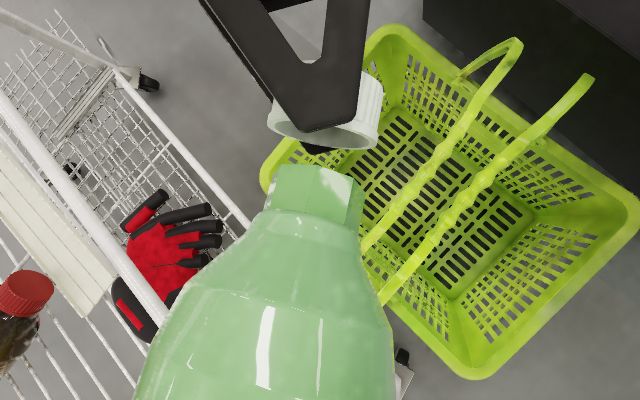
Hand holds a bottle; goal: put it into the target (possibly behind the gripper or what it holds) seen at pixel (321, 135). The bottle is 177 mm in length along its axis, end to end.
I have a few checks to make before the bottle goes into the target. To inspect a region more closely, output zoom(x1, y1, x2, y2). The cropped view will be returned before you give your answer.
zoom(190, 30, 560, 400)
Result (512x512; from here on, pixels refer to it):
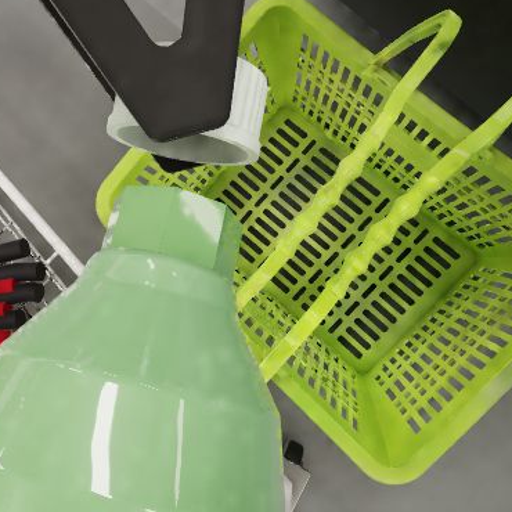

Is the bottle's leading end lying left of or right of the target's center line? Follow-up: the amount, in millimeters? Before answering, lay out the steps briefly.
Leading end at (178, 213), target at (182, 145)
Gap along the axis ≈ 14.4 mm
Pushed straight in, it lands at (190, 144)
Its miss has a component of 7.7 px right
Scale that way ≈ 4.82 px/mm
Offset = 7.7 / 4.82 = 1.6 mm
Final answer: Right, 1.6 mm

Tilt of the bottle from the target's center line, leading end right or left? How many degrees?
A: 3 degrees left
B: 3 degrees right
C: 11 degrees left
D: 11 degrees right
B

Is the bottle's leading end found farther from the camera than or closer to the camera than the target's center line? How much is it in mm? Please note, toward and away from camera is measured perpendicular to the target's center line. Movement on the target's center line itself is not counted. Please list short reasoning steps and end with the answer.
Leading end at (178, 213), target at (182, 145)
Gap along the axis ≈ 14.4 mm
Pushed straight in, it lands at (190, 144)
Its miss has a component of 2.9 px closer to the camera
Scale that way ≈ 0.97 px/mm
Offset = 2.9 / 0.97 = 3.0 mm
Final answer: Closer, 3.0 mm

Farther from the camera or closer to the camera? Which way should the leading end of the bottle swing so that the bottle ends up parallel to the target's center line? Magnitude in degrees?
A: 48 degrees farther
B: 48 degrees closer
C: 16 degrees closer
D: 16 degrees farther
C

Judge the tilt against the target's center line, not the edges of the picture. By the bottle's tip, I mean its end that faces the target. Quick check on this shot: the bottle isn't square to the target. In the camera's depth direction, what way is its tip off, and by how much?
Away from the camera, 16°
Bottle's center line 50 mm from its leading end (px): (115, 476)
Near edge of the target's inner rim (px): (184, 130)
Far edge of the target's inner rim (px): (180, 157)
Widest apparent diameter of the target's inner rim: 134 px
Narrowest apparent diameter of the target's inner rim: 27 px
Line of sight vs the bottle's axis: 70 degrees
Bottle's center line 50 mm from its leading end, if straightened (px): (134, 456)
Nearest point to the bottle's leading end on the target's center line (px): (170, 212)
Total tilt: 16 degrees
